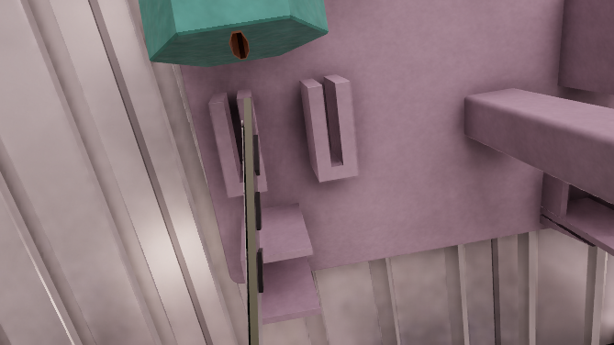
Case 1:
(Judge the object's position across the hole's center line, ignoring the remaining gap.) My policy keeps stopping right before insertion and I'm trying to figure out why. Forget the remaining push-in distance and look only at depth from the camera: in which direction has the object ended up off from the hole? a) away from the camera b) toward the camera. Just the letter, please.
b
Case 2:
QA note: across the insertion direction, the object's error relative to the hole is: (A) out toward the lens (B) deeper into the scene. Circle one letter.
A
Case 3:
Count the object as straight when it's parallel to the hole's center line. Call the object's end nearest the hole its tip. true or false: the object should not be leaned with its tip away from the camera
true
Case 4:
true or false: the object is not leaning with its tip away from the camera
false
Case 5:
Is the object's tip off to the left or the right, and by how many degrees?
The right, 8°
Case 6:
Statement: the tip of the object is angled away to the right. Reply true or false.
true
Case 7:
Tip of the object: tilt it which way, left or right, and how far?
8° to the left
